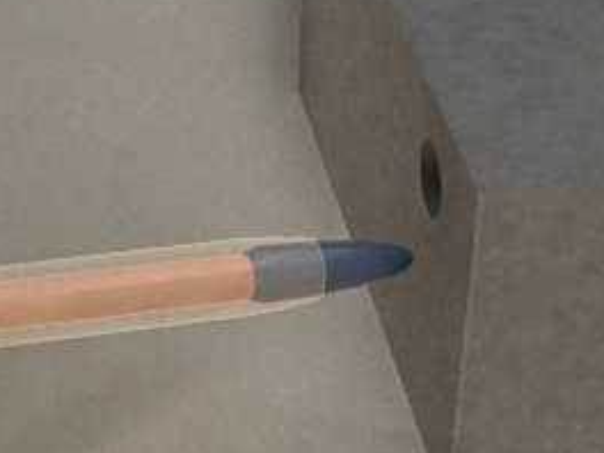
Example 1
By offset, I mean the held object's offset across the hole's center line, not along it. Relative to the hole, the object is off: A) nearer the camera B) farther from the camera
A
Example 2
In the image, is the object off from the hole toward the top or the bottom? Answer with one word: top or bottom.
bottom
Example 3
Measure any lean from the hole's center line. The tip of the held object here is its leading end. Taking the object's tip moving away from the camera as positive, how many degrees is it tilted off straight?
14°
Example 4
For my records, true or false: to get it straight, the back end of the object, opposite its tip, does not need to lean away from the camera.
False
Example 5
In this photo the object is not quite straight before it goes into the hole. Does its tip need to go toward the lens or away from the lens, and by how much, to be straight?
Toward the lens, 14°
